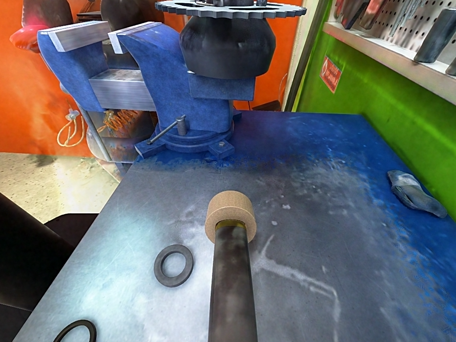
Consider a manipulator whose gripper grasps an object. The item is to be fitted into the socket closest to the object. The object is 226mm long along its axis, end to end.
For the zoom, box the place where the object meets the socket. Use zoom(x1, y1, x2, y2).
zoom(120, 162, 300, 342)
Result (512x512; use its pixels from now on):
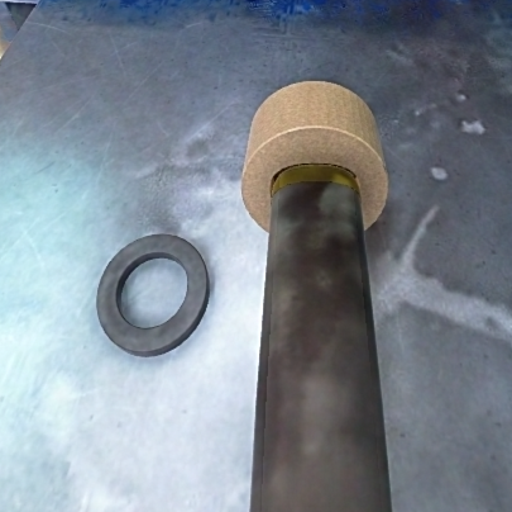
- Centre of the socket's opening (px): (314, 190)
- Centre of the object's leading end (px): (315, 185)
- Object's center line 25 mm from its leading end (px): (317, 238)
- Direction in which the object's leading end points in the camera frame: [0.00, -0.38, 0.93]
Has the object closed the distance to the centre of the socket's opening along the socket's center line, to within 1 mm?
Yes
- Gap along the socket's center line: 0.4 mm
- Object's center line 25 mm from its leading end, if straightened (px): (316, 237)
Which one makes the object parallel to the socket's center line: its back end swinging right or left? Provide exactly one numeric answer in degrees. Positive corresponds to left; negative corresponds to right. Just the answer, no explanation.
+0.1
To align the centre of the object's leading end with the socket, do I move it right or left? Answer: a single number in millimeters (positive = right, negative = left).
-0.3
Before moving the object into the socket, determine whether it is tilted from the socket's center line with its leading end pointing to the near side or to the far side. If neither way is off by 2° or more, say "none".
none
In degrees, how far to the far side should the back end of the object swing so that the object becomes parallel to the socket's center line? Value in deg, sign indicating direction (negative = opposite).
-0.4
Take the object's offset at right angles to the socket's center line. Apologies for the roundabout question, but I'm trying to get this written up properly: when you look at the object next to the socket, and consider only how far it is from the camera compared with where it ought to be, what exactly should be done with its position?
Move it farther from the camera
